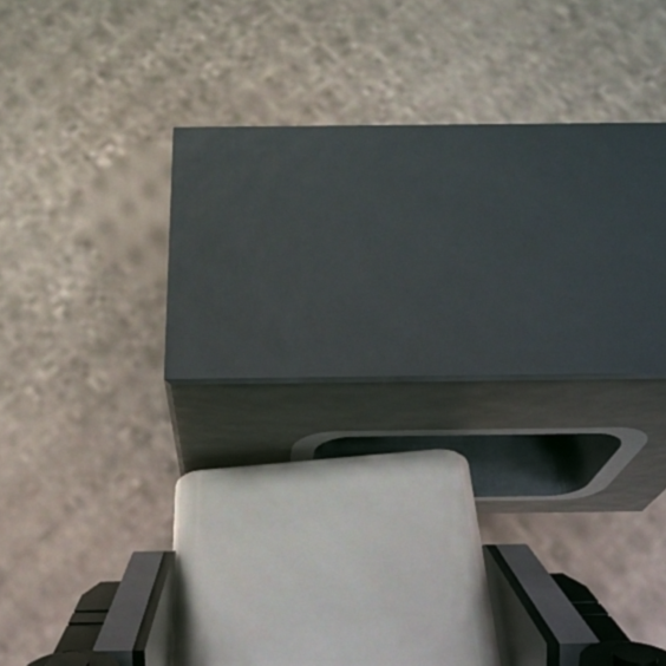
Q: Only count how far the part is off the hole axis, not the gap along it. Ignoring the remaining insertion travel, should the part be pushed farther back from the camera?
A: No.
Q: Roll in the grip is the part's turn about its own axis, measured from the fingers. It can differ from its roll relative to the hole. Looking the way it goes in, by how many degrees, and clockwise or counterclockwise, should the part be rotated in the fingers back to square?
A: It should be rotated 8° clockwise back to square.
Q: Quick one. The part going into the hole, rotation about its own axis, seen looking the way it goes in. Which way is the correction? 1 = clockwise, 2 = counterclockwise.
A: 1
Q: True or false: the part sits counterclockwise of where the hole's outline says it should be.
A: True.
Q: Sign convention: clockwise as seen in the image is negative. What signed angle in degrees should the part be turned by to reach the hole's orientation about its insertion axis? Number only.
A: -10
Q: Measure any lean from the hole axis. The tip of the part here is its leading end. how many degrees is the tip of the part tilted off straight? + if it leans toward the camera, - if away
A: -5°
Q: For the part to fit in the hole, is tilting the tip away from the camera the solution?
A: No
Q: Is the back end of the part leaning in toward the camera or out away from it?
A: toward
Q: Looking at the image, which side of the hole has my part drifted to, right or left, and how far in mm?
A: Left, 23.6 mm
